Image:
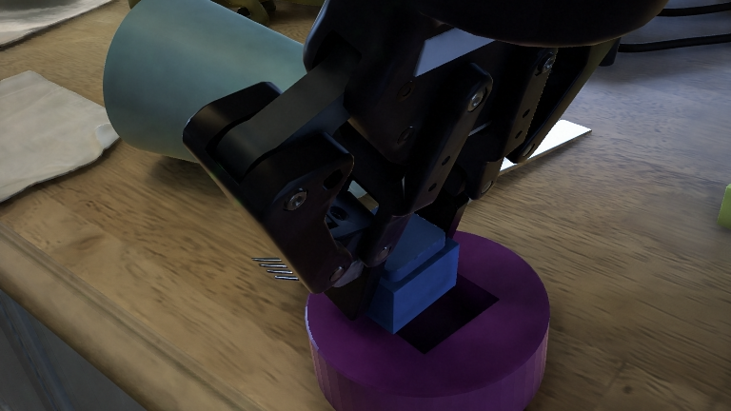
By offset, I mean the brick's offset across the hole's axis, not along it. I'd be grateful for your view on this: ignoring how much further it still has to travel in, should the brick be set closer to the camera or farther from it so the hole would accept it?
closer
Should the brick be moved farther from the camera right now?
No
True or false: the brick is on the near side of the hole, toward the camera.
False
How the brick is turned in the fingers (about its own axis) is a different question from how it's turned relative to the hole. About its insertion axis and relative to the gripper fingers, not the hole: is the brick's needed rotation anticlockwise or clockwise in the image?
clockwise
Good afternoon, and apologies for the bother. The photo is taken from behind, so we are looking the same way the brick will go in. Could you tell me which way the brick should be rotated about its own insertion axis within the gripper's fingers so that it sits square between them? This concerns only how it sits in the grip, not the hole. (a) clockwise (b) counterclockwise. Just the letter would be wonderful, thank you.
a
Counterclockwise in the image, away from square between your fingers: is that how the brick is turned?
Yes
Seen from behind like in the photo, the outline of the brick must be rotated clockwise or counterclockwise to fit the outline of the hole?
clockwise
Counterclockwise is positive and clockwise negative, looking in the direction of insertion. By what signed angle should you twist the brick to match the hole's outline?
-4.7°
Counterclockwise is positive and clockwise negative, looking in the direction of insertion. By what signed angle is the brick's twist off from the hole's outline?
+4.7°
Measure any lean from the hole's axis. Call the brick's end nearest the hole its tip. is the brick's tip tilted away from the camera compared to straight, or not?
yes
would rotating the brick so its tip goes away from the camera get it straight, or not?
no
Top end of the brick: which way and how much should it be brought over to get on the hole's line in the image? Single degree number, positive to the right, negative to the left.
-4.0°
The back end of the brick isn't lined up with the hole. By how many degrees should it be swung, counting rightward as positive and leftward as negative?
-4.0°
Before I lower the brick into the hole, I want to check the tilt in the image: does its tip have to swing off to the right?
Yes
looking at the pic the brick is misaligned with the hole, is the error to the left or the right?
to the left
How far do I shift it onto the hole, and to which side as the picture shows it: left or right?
12 mm to the right
